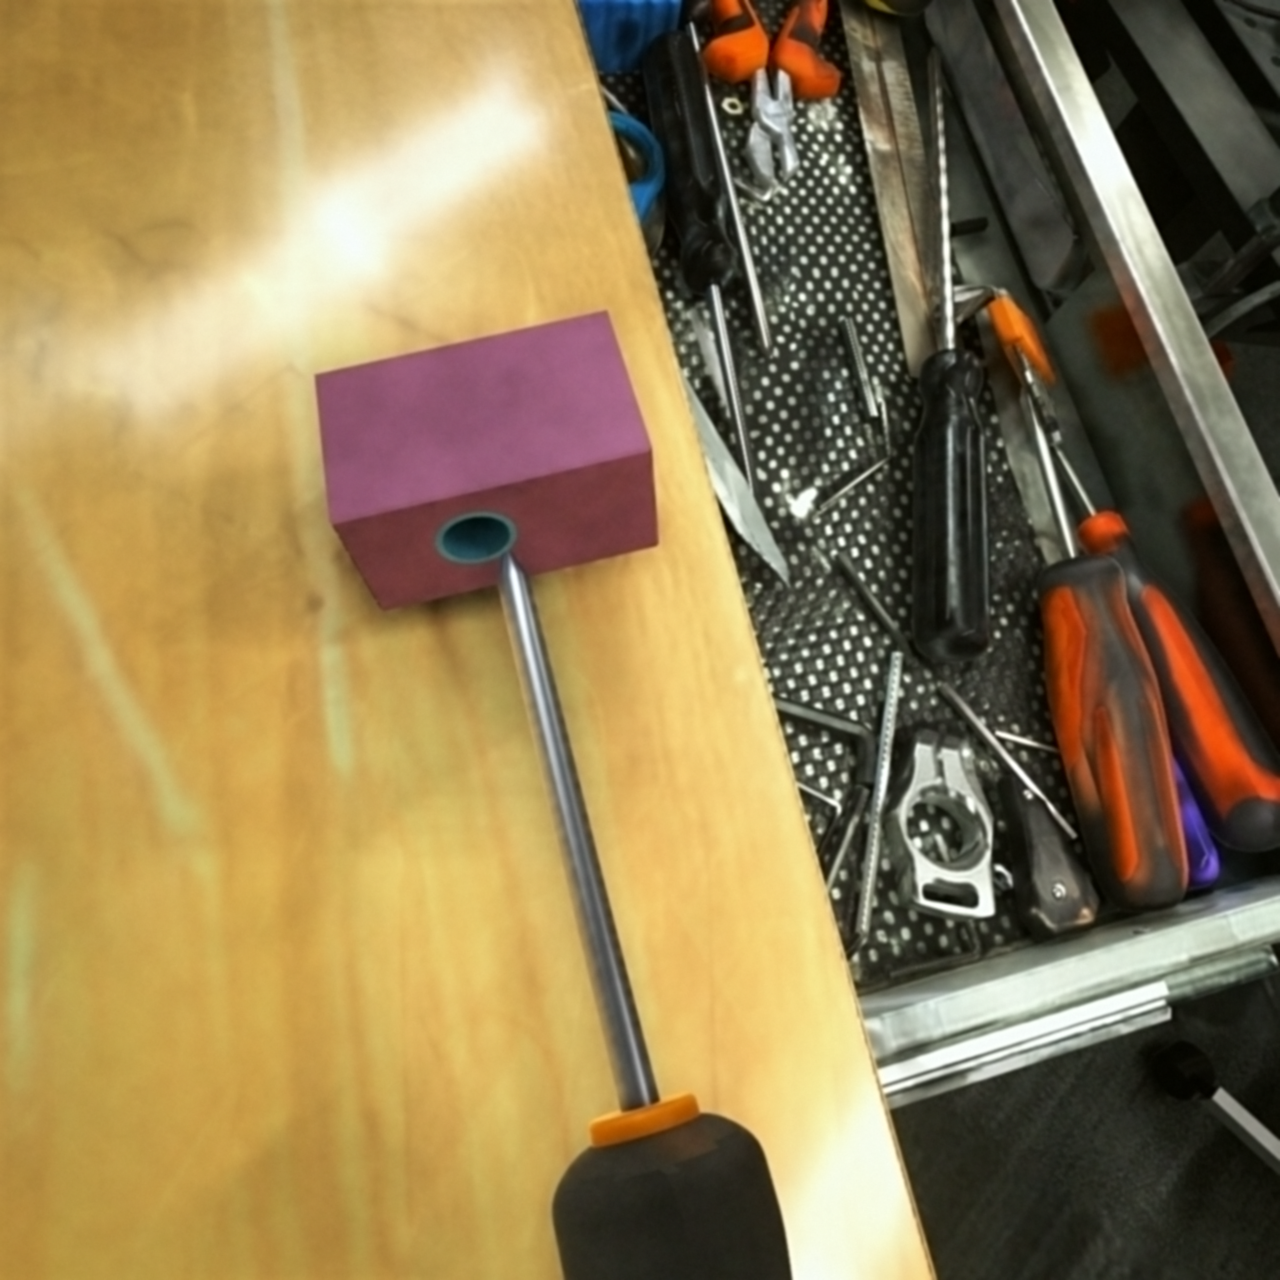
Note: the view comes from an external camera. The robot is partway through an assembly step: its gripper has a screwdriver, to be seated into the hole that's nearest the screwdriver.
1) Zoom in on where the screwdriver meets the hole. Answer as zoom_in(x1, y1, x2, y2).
zoom_in(360, 410, 690, 740)
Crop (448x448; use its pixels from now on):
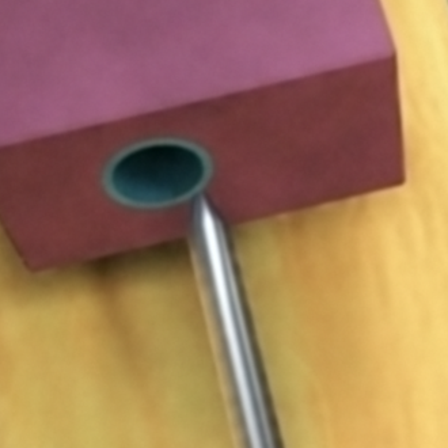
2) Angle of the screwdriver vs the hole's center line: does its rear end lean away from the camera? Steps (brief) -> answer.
If it were straight, the screwdriver would be seen about 54° from end-on
It's seen about 61° from end-on
Its rear end leans 61 - 54 = 7° away from the camera, so its leading end points towards the camera
Final answer: Yes
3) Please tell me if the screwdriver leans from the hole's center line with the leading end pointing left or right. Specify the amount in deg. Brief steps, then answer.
Leading end at [199, 195]
20 mm back along its center line: [243, 379]
If it were straight, that would be at [237, 369]
The difference has a component of 4.9 px right
At about 10.86 px/mm, that's 4.9 / 10.86 = 0.5 mm
Its rear end leans asin(0.5 / 20) = 1° that way, so its leading end points left
Final answer: 1 degree left
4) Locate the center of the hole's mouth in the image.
[158, 174]
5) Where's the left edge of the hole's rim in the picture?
[111, 183]
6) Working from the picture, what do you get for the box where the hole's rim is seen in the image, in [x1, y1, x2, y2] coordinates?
[112, 144, 203, 202]
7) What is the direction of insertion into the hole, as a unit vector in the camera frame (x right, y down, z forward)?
[-0.24, -0.84, 0.48]
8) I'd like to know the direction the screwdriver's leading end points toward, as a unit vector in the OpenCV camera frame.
[-0.26, -0.89, 0.37]
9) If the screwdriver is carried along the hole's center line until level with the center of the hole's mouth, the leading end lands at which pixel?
[189, 146]
